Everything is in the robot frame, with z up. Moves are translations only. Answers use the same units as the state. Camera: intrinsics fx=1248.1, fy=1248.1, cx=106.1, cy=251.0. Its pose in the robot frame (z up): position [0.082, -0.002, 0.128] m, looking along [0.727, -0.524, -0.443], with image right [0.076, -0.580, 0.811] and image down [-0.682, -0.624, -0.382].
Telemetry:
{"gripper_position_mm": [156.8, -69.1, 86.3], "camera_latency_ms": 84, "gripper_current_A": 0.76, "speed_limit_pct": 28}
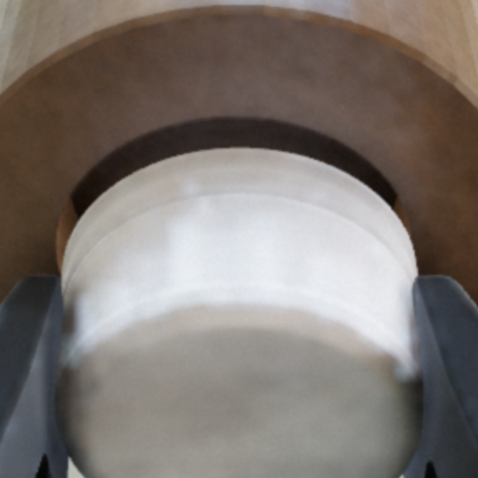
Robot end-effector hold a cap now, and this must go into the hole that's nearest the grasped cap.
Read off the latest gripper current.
0.76 A
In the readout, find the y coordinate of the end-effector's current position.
-69.1 mm
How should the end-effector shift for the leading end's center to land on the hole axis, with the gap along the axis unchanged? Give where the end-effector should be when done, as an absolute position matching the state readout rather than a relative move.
[156.8, -68.6, 86.0]
